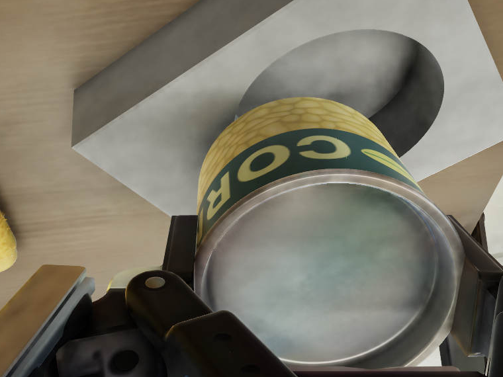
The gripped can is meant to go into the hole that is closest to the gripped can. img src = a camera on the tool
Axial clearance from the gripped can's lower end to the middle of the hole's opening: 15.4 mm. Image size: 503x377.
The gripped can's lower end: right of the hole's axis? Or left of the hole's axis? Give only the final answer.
left
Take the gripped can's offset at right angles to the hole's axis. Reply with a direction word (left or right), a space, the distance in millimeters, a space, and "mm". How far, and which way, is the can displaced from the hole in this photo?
left 19 mm
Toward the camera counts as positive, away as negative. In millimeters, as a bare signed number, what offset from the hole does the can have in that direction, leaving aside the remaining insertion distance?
-10
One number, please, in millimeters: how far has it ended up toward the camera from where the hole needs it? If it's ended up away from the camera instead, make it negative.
-10 mm
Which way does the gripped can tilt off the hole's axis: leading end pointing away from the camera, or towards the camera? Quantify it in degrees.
25° away
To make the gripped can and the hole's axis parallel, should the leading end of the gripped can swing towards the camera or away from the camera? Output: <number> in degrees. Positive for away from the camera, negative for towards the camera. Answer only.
-25
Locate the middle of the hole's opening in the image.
[338, 118]
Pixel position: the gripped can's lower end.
[296, 191]
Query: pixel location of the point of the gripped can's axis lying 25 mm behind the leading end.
[308, 231]
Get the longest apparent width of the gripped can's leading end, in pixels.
200
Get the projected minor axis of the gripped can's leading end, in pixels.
175
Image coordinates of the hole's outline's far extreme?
[354, 180]
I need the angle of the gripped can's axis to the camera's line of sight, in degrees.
28
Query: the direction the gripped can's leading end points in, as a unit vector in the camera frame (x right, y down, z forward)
[0.00, -0.44, 0.90]
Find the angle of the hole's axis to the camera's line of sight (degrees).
47
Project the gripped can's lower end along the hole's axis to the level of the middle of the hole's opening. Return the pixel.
[287, 156]
